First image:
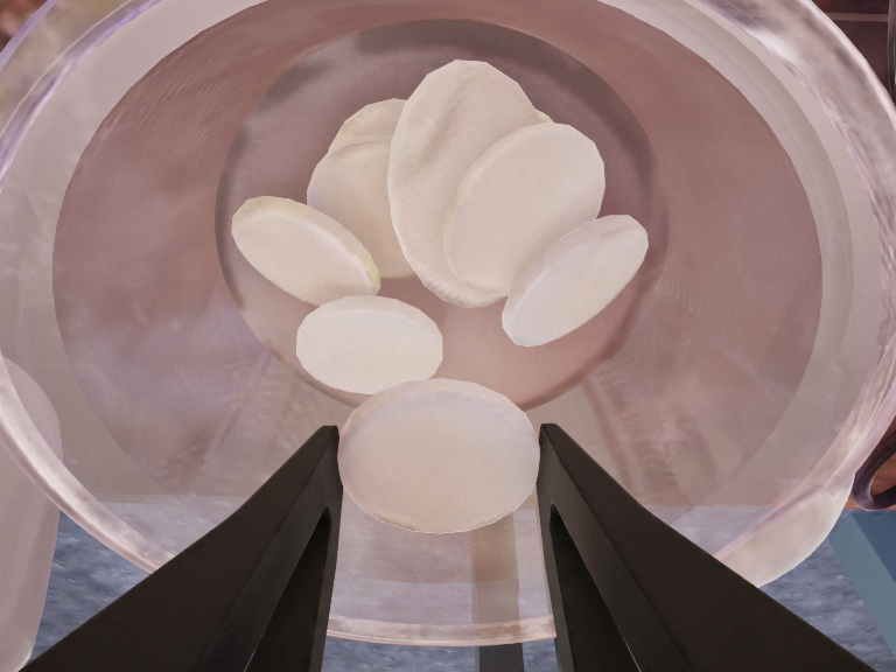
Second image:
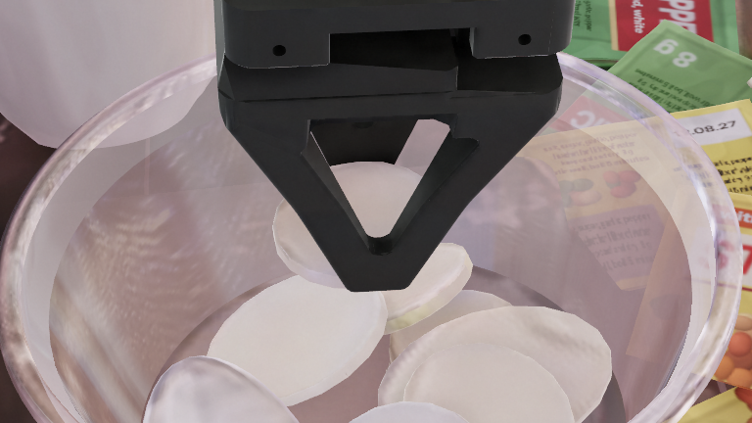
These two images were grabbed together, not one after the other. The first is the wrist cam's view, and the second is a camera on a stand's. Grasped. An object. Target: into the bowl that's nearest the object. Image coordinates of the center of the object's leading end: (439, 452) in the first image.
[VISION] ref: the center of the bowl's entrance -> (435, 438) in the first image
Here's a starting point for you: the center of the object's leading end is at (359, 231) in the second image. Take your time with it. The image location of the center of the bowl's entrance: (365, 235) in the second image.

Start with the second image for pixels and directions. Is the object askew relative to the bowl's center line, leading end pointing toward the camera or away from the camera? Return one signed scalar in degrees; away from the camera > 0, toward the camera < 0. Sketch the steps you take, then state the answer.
If it were straight, the object would be seen about 48° from end-on
It's seen about 45° from end-on
Its back end leans 48 - 45 = 3° toward the camera, so its leading end points away from the camera
So: 3
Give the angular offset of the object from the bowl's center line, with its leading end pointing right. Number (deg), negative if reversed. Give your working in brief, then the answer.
Leading end at (359, 231)
10 mm back along its center line: (357, 201)
If it were straight, that would be at (356, 199)
The difference has a component of 0.3 px right
At about 4.24 px/mm, that's 0.3 / 4.24 = 0.1 mm
Its back end leans asin(0.1 / 10) = 1° that way, so its leading end points left
So: -1
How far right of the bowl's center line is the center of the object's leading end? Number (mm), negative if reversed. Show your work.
Leading end at (359, 231), bowl at (365, 235)
Gap along the axis ≈ 2.4 mm
Pushed straight in, it lands at (360, 238)
Its miss has a component of 5.9 px left
Scale that way ≈ 4.15 px/mm
Offset = 5.9 / 4.15 = 1.4 mm
So: -1.4
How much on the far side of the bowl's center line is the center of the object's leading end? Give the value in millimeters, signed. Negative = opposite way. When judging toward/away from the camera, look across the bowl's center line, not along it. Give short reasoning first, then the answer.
The second image: leading end at (359, 231), bowl at (365, 235)
The first image: leading end at (439, 452), bowl at (435, 438)
Let g be the gap along the axis, d the offset away from the second image's camera, and s the offset to the right in the second image
s ≈ -1.4 mm
In the second image it looks 1.3 mm out along the axis: 0.74 g + 0.67 d = 1.3
In the first image it looks 0.8 mm across the axis (right is positive): -1.0 d = 0.8
Solving: g = 2.5 mm, d = -0.8 mm
So: -0.8
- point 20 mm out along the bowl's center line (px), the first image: (433, 525)
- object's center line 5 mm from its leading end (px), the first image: (440, 472)
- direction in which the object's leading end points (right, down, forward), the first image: [-0.05, -0.60, 0.80]
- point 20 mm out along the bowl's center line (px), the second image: (360, 172)
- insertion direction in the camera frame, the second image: [0.06, 0.75, 0.66]
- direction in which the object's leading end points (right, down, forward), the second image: [0.05, 0.71, 0.70]
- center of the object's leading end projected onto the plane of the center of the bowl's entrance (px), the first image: (439, 443)
